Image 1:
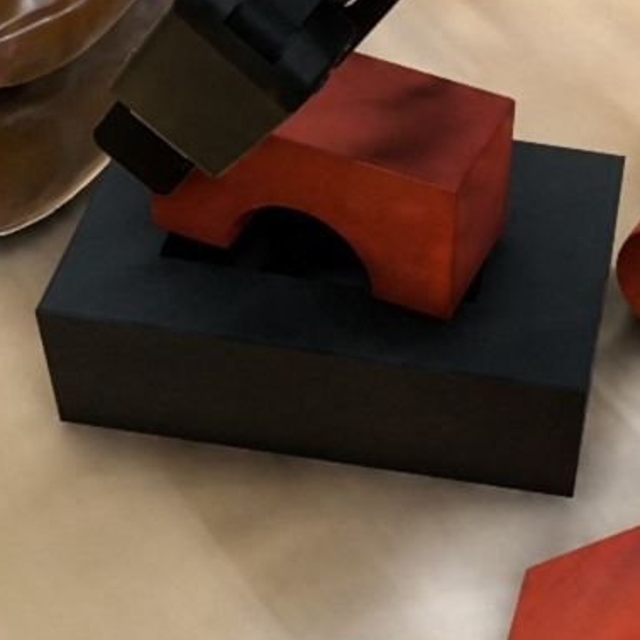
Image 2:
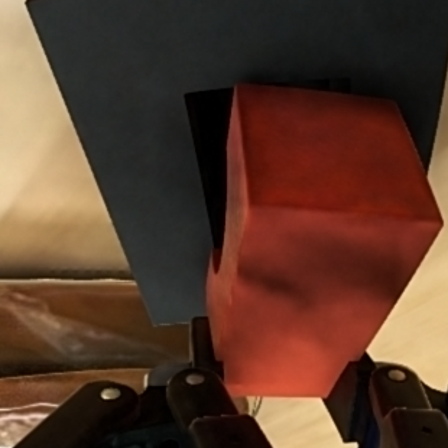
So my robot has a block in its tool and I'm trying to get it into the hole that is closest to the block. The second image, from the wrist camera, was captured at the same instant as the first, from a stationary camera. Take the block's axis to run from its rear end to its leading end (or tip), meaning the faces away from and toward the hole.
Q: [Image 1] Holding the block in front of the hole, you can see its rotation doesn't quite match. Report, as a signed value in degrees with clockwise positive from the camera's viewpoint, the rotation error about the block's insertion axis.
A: +12 degrees

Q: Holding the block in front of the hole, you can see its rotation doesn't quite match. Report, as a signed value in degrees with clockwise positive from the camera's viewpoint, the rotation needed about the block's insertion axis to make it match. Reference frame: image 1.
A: -12 degrees

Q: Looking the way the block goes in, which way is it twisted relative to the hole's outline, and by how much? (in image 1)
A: Clockwise, 12°

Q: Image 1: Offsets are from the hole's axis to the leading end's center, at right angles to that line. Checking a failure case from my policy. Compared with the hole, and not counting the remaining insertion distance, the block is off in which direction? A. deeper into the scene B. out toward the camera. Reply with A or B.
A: B

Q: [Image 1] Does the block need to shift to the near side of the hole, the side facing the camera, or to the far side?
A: far
